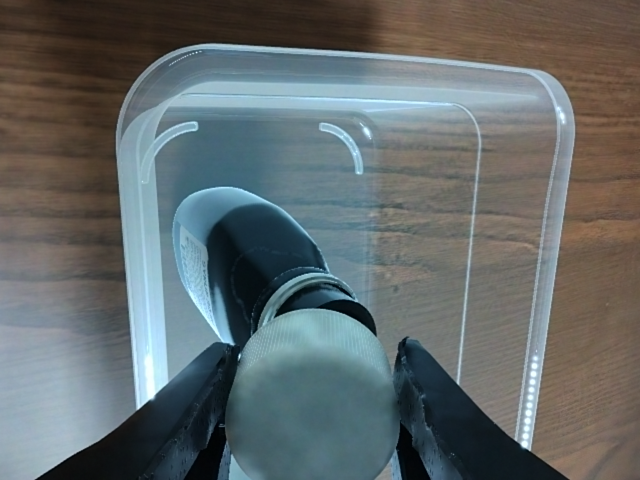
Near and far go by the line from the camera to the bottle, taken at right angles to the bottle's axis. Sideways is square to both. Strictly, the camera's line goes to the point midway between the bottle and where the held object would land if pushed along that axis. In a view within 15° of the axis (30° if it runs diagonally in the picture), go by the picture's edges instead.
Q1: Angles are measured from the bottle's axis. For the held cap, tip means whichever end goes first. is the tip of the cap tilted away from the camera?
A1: yes
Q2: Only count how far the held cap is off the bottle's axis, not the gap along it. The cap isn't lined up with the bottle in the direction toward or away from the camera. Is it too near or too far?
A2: Too near
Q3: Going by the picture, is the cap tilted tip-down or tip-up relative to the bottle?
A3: tip-up
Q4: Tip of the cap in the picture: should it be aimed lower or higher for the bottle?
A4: lower
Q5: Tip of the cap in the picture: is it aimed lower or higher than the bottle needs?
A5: higher
